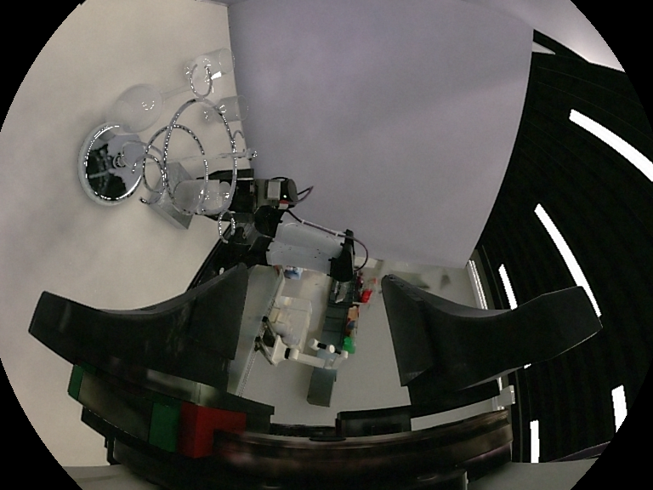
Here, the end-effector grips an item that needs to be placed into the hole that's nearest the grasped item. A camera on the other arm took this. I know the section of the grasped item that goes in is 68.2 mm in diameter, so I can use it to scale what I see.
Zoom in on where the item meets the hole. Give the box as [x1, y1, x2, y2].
[130, 140, 230, 240]
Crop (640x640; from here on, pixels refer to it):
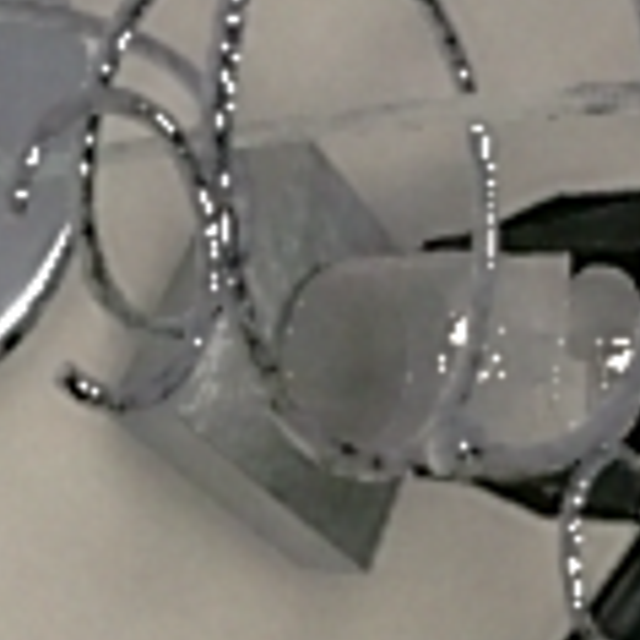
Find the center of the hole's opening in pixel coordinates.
(336, 365)
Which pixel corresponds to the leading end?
(350, 358)
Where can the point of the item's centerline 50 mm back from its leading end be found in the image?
(454, 357)
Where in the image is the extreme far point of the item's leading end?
(412, 358)
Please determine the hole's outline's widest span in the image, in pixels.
207 px
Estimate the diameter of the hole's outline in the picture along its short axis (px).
134 px
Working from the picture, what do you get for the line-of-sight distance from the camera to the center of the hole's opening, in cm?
57.1 cm
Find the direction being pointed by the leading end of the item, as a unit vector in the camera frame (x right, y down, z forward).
[-0.98, -0.09, 0.16]
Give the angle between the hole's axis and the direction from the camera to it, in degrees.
46.4 degrees
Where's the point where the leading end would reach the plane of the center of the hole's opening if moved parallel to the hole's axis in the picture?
(331, 359)
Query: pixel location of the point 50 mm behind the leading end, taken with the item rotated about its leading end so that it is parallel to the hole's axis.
(456, 357)
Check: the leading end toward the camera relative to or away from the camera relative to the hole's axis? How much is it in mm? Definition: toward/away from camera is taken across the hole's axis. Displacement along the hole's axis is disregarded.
Can't tell exactly from this view: somewhere between 8 mm toward and 4 mm away. I'd look again from closer, or from another side.
